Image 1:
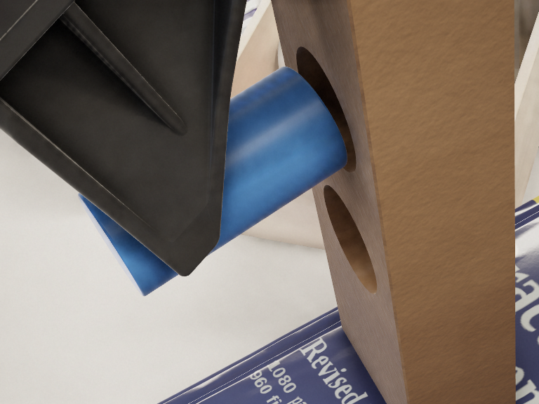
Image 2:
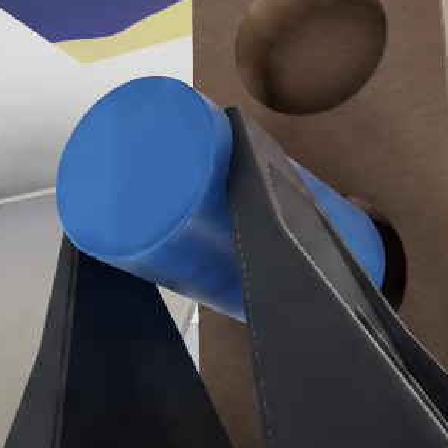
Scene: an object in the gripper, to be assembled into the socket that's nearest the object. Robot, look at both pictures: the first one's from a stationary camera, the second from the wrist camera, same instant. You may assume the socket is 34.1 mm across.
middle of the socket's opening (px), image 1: (325, 110)
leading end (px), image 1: (313, 116)
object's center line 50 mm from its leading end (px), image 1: (144, 224)
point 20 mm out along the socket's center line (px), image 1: (252, 141)
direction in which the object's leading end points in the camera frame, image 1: [0.82, -0.53, 0.19]
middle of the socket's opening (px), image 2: (322, 276)
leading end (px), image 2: (317, 271)
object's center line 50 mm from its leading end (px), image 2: (168, 186)
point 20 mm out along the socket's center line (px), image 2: (288, 251)
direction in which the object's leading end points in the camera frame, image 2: [0.47, 0.31, 0.83]
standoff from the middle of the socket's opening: 3.3 mm
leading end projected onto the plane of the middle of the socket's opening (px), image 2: (322, 275)
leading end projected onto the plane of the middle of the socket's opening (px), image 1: (325, 111)
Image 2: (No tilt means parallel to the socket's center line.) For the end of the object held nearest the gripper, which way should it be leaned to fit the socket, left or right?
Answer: right
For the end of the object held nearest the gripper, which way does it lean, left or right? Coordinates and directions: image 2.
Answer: left
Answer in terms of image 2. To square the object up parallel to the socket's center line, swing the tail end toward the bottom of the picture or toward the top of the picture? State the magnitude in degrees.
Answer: down, 3 degrees
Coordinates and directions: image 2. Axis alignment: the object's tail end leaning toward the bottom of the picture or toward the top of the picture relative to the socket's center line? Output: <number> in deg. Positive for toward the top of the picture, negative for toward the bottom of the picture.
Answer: +3
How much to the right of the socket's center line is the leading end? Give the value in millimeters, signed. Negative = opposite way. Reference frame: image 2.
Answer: -0.1
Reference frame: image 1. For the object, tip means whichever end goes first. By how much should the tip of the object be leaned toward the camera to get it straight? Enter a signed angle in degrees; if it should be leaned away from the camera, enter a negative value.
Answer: 4°
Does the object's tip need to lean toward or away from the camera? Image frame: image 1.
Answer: It needs to lean toward the camera.
